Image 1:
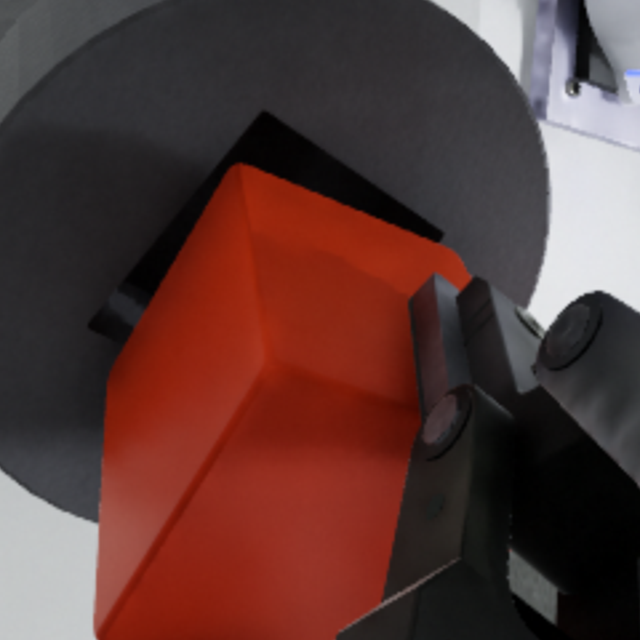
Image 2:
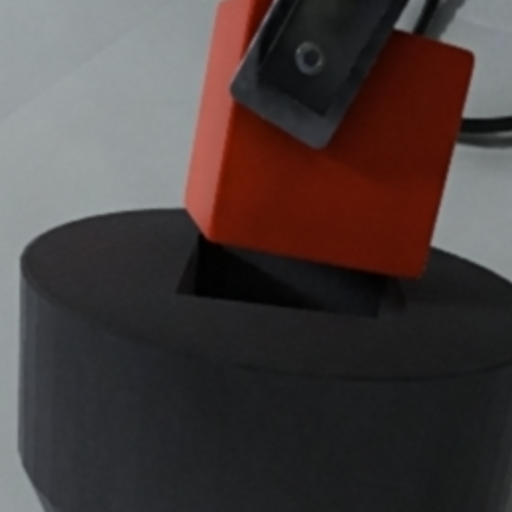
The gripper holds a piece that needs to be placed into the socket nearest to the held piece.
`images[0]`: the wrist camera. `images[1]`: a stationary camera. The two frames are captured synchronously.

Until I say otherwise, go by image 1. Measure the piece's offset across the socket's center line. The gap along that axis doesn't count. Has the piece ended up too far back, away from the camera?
Yes
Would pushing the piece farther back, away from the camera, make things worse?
Yes
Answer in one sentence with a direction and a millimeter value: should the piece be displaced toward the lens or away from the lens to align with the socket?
It should be displaced 2 mm toward the lens.
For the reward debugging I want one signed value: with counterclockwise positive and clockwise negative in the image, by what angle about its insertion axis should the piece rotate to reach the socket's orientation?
-12°
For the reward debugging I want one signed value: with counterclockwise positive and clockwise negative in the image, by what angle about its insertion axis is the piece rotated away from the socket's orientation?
12°
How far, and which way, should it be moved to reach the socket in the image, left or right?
1 mm right
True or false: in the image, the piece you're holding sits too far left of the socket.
True
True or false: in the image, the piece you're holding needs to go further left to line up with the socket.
False
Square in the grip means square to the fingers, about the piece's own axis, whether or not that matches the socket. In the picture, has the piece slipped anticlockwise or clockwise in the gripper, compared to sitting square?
anticlockwise
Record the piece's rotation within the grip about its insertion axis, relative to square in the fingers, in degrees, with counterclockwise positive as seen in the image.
+11°
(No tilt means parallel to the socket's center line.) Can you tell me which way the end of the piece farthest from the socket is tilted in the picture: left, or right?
Left
